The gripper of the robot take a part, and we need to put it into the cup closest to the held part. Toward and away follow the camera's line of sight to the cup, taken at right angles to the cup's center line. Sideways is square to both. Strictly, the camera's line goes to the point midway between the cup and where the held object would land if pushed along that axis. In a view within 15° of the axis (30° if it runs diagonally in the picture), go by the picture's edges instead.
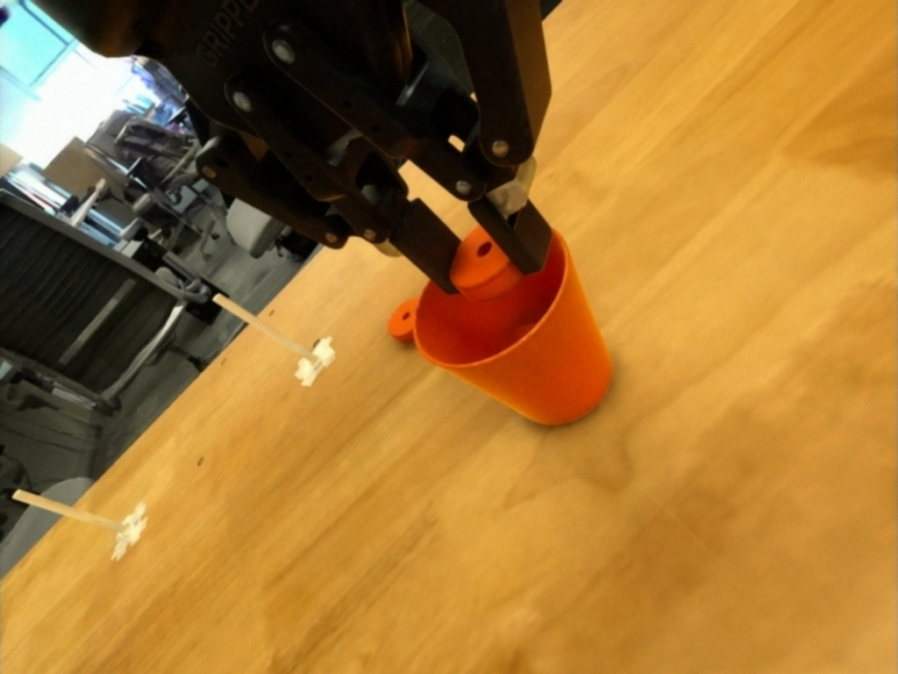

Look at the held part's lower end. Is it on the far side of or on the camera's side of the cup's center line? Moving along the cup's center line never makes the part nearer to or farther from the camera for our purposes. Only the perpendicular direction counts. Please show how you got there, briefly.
Bottom at (499, 265), cup at (483, 289)
Gap along the axis ≈ 11.8 mm
Pushed straight in, it lands at (513, 282)
Its miss has a component of 14.4 px towards the camera
Scale that way ≈ 1.48 px/mm
Offset = 14.4 / 1.48 = 9.7 mm
So: Camera's side
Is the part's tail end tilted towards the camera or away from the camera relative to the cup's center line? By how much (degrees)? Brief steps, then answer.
Bottom at (499, 265)
10 mm back along its center line: (484, 249)
If it were straight, that would be at (486, 248)
The difference has a component of 0.9 px away from the camera
At about 1.48 px/mm, that's 0.9 / 1.48 = 0.6 mm
Its tail end leans asin(0.6 / 10) = 3° that way, so its bottom points towards the camera
So: Away, 3°
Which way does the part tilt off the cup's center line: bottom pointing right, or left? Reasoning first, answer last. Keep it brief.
Bottom at (499, 265)
10 mm back along its center line: (484, 249)
If it were straight, that would be at (486, 248)
The difference has a component of 2.1 px left
At about 2.63 px/mm, that's 2.1 / 2.63 = 0.8 mm
Its tail end leans asin(0.8 / 10) = 5° that way, so its bottom points right
So: Right
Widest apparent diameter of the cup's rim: 175 px
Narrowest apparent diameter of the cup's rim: 108 px
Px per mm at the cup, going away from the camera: 1.4
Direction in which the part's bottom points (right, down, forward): [0.64, 0.51, 0.58]
